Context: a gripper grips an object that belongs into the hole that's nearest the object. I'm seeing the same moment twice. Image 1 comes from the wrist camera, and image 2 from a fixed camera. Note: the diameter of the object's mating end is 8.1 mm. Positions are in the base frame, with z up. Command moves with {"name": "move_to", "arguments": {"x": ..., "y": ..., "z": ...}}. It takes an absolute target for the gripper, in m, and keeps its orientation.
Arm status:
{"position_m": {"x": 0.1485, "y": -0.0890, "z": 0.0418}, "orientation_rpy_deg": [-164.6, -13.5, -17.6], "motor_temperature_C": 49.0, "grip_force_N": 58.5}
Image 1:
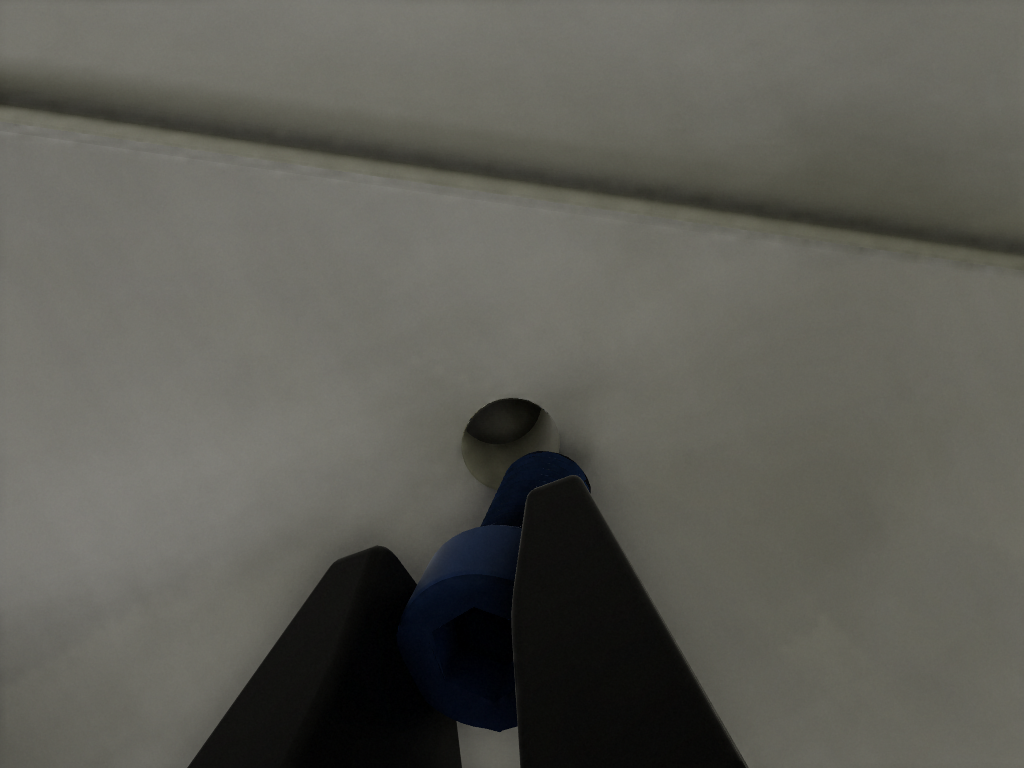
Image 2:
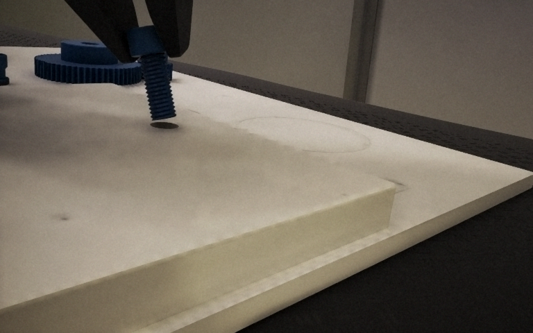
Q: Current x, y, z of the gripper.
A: {"x": 0.1485, "y": -0.0890, "z": 0.0418}
